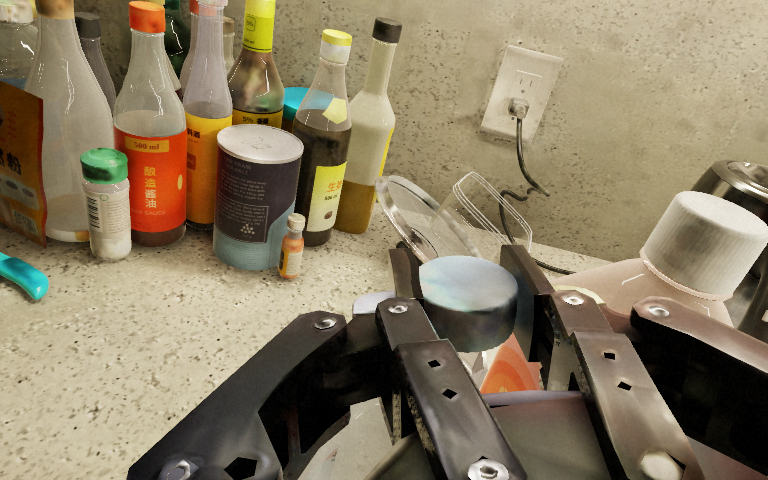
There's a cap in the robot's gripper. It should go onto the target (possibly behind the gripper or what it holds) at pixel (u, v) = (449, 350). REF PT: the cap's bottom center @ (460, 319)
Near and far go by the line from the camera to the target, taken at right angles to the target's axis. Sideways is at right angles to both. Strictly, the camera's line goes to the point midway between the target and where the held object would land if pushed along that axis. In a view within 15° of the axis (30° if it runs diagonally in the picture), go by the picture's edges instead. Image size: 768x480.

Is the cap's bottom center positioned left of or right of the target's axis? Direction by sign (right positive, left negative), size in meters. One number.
0.000

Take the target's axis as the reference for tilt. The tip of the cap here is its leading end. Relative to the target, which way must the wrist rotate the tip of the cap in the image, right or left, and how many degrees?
Left, 13 degrees
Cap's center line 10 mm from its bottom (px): (463, 292)
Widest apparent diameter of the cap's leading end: 105 px
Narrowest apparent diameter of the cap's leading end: 62 px
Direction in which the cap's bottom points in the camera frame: [0.00, 0.88, 0.47]
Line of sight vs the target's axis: 49°
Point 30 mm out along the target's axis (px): (478, 278)
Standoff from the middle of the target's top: 0.013 m
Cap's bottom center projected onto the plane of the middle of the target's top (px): (448, 349)
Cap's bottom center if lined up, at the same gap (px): (461, 320)
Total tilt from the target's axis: 13°
